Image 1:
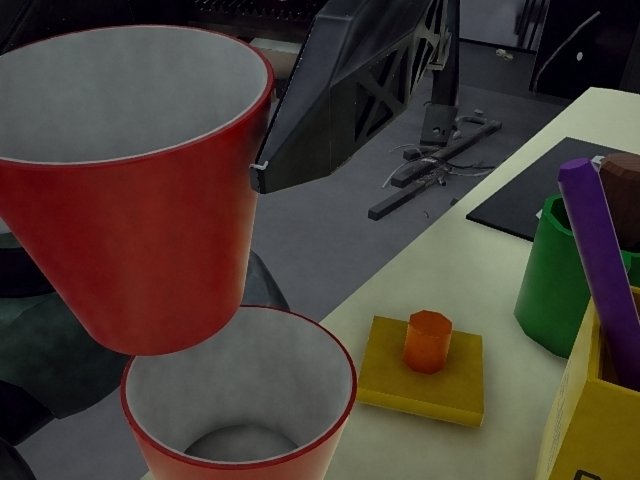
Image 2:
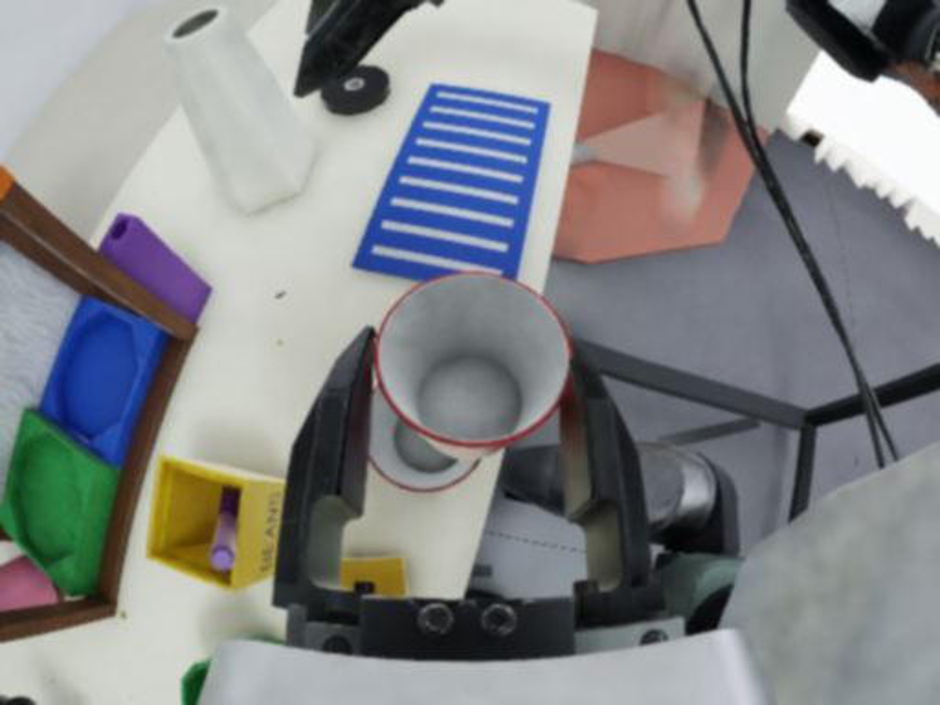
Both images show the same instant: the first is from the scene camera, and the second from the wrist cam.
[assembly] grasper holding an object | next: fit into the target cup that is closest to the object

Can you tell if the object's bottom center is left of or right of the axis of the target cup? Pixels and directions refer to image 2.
right
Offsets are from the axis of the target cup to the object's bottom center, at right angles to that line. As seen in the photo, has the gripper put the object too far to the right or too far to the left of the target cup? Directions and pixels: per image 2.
It has put it too far to the right.
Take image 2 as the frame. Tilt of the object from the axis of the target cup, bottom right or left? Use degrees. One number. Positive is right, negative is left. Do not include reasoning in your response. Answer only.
-0.4
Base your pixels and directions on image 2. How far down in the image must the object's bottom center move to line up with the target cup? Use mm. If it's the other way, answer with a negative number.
2.2
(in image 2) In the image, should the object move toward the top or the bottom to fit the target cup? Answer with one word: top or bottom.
bottom
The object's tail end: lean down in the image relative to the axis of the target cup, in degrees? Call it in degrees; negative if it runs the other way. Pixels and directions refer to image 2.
-10.9
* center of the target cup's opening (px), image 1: [241, 372]
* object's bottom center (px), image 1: [164, 294]
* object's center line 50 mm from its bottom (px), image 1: [112, 81]
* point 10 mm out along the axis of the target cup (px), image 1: [241, 338]
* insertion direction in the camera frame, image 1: [-0.07, 0.87, 0.49]
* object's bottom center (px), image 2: [468, 414]
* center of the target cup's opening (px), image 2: [424, 426]
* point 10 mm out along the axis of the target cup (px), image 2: [422, 423]
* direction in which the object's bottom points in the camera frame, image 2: [-0.03, 0.48, 0.88]
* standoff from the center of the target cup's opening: 18.5 mm
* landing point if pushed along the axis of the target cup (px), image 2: [467, 422]
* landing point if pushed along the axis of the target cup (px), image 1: [169, 358]
